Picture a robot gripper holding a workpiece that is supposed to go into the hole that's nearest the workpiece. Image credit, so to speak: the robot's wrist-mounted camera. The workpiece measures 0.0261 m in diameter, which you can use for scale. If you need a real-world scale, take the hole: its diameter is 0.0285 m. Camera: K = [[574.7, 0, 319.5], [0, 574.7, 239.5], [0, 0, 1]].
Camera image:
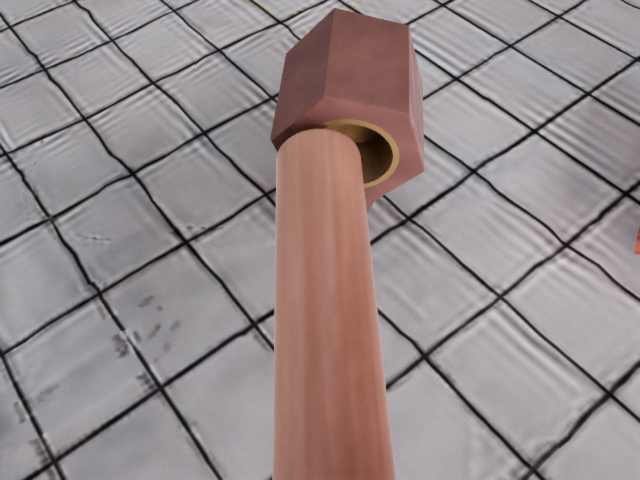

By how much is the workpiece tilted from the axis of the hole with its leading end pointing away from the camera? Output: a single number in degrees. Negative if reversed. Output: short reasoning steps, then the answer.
Leading end at (318, 158)
50 mm back along its center line: (325, 296)
If it were straight, that would be at (301, 298)
The difference has a component of 3.3 px towards the camera
At about 1.87 px/mm, that's 3.3 / 1.87 = 1.8 mm
Its tail end leans asin(1.8 / 50) = 2° that way, so its leading end points away from the camera
=> 2

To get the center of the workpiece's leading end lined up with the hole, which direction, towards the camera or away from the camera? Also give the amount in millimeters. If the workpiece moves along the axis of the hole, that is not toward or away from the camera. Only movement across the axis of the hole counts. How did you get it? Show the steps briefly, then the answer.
Leading end at (318, 158), hole at (348, 156)
Gap along the axis ≈ 6.2 mm
Pushed straight in, it lands at (320, 143)
Its miss has a component of 10.4 px towards the camera
Scale that way ≈ 2.18 px/mm
Offset = 10.4 / 2.18 = 4.8 mm
=> Away, 4.8 mm

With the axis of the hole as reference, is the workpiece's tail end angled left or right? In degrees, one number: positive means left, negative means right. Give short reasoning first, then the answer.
Leading end at (318, 158)
50 mm back along its center line: (325, 296)
If it were straight, that would be at (301, 298)
The difference has a component of 22.9 px right
At about 3.84 px/mm, that's 22.9 / 3.84 = 6.0 mm
Its tail end leans asin(6.0 / 50) = 7° that way, so its leading end points left
=> -7
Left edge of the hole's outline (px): (304, 152)
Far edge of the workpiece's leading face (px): (316, 186)
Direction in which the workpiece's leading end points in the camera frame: [-0.04, -0.80, 0.60]
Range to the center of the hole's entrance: 18.8 cm
